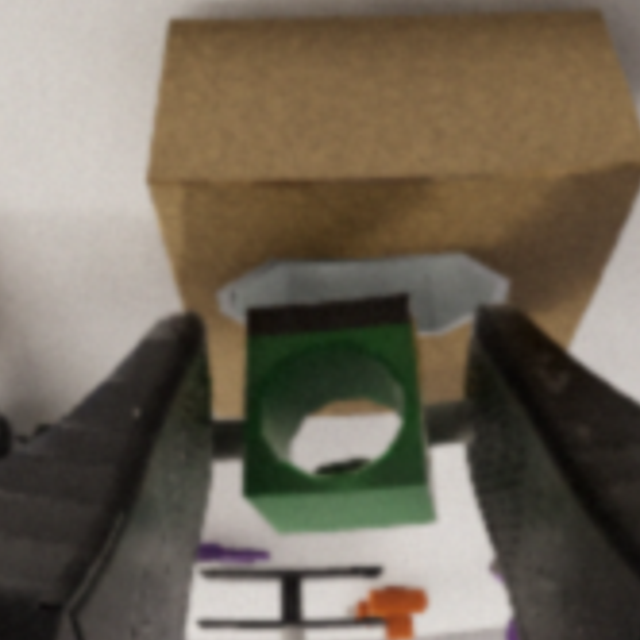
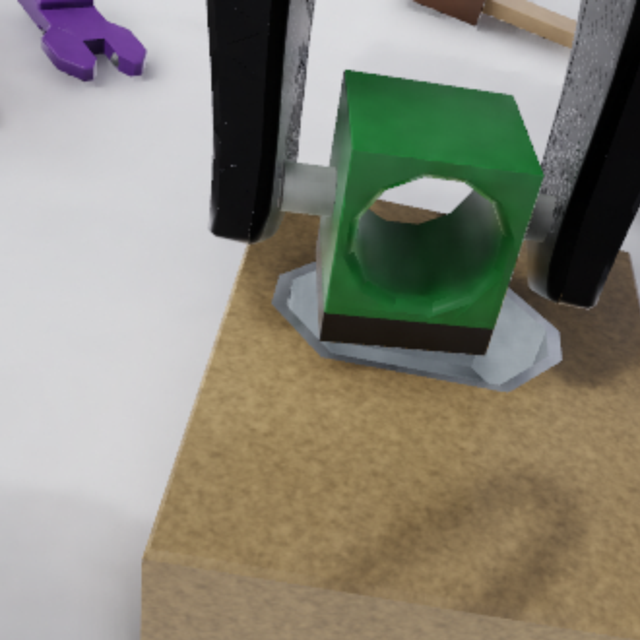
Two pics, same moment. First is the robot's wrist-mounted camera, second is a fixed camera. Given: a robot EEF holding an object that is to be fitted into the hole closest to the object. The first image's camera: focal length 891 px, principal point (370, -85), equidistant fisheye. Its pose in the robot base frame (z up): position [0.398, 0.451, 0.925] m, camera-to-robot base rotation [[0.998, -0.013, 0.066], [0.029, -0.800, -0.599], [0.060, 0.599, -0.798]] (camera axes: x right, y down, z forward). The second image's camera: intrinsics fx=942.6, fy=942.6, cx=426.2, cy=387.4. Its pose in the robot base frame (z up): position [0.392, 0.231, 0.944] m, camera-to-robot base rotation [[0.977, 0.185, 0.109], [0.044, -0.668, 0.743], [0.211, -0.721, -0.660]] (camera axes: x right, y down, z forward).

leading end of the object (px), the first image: (338, 331)
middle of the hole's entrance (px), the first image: (364, 301)
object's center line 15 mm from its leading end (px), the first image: (342, 427)
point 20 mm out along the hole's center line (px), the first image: (373, 429)
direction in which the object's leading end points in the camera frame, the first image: [-0.06, -0.59, 0.80]
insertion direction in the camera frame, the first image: [-0.06, -0.60, 0.80]
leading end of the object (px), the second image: (397, 303)
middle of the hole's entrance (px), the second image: (420, 317)
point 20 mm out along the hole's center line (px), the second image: (452, 196)
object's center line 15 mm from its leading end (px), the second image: (419, 209)
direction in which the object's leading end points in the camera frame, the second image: [-0.21, 0.73, 0.65]
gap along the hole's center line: 3.6 mm
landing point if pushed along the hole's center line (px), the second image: (392, 323)
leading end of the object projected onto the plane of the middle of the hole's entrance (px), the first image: (337, 309)

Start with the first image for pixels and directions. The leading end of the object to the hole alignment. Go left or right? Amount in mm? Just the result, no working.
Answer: 4.0 mm right

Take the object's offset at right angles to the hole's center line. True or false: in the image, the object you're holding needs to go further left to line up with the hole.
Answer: False

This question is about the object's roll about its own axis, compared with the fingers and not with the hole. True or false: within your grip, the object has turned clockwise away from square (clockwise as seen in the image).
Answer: False

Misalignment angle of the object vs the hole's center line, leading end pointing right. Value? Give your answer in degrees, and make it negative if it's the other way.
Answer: 0

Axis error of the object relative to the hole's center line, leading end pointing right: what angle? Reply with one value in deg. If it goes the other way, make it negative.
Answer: 0

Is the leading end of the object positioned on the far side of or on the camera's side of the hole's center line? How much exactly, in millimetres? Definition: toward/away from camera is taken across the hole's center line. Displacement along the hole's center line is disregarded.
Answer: 2.3 mm to the far side

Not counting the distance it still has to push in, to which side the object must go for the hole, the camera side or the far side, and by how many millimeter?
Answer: To the camera side, 2.3 mm.

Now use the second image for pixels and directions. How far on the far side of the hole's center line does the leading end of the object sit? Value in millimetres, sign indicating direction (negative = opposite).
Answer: -2.8

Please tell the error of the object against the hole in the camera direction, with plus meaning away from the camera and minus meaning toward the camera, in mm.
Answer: -2.8 mm
